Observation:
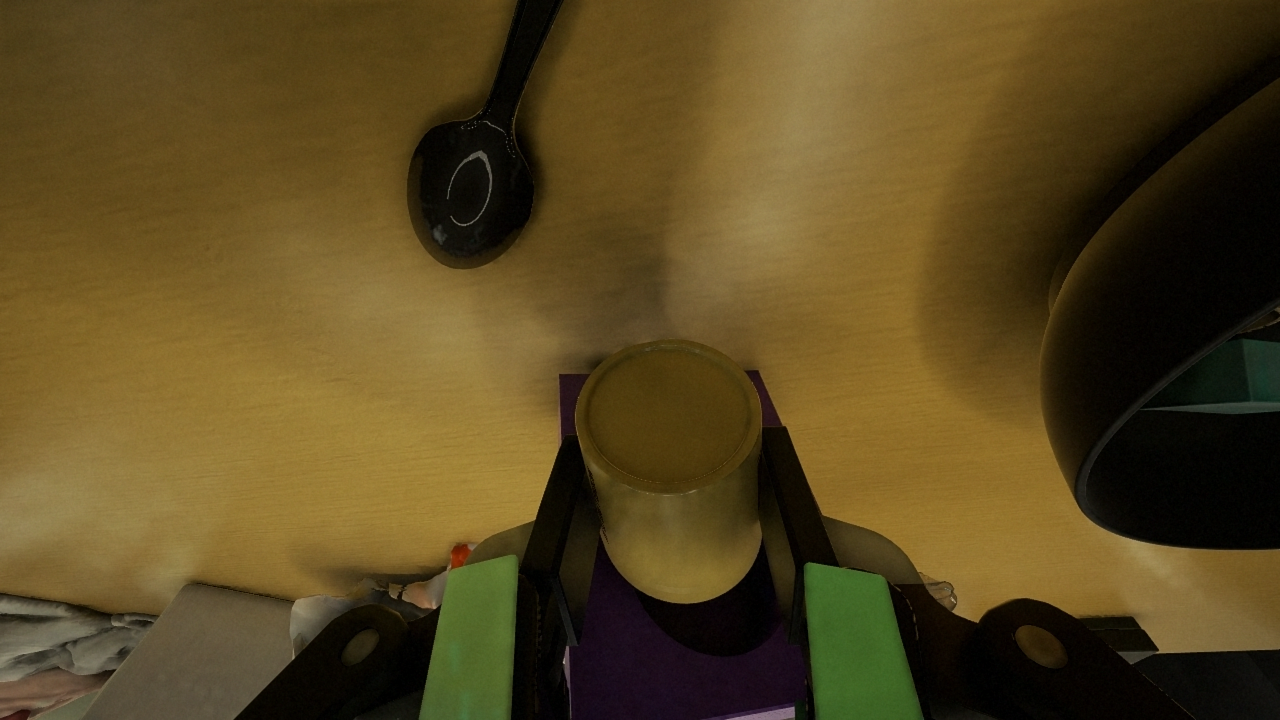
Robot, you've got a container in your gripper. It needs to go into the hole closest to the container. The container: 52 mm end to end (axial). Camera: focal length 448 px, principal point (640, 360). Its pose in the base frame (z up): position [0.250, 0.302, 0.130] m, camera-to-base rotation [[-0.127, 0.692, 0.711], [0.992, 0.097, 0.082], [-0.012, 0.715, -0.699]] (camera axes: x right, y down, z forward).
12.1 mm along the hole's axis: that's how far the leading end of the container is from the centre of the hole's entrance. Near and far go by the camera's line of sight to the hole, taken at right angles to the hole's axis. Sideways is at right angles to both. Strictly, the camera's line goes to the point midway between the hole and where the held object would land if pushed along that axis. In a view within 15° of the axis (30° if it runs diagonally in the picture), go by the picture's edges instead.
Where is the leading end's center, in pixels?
(679, 512)
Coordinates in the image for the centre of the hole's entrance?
(708, 556)
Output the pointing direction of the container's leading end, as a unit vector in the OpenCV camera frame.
[0.12, 0.68, 0.73]
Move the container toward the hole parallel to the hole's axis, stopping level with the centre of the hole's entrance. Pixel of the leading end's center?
(671, 530)
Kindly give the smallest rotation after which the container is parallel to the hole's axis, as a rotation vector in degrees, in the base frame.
[0, -1, -15]
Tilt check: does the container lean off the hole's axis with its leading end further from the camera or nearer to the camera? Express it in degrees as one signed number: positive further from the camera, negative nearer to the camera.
9
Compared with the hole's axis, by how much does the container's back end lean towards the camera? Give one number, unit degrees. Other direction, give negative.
9
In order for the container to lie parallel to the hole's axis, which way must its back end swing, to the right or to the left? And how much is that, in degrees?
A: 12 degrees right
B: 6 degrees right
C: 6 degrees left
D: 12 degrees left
A
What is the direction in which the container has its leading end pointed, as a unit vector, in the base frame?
[0.97, 0.24, -0.02]
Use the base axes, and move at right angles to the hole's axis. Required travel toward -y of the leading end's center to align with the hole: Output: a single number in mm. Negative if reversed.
-10.8
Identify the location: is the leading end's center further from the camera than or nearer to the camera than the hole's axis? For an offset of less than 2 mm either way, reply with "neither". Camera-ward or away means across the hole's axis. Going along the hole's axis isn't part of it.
neither
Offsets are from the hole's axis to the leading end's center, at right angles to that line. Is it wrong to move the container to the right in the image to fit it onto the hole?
No
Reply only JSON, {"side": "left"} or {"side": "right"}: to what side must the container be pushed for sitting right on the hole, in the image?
{"side": "right"}
